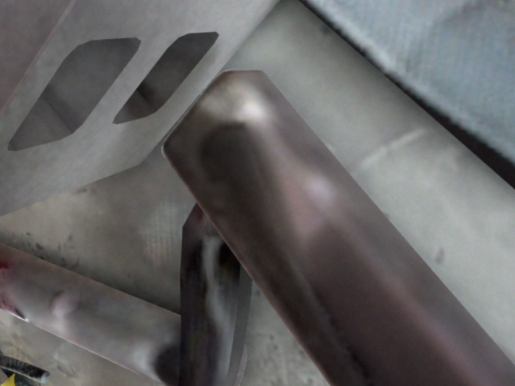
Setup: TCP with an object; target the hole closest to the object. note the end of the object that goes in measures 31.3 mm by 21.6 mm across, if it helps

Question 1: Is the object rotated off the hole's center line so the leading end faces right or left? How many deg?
2° right
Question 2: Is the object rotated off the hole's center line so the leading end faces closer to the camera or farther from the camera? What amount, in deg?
7° farther
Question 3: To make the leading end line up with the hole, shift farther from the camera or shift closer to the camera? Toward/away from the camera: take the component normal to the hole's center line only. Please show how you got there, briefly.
Leading end at x=209, y=107, hole at x=166, y=78
Gap along the axis ≈ 12.8 mm
Pushed straight in, it lands at x=177, y=72
Its miss has a component of 2.8 px farther from the camera
Scale that way ≈ 1.24 px/mm
Offset = 2.8 / 1.24 = 2.3 mm
Answer: Closer
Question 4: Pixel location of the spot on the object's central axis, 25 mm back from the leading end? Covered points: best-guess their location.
x=269, y=181
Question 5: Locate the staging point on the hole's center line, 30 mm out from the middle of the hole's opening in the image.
x=242, y=164
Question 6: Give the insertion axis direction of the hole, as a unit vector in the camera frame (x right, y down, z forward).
[-0.64, -0.73, 0.22]
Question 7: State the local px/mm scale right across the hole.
3.9
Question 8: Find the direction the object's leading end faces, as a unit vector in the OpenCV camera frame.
[-0.59, -0.74, 0.34]
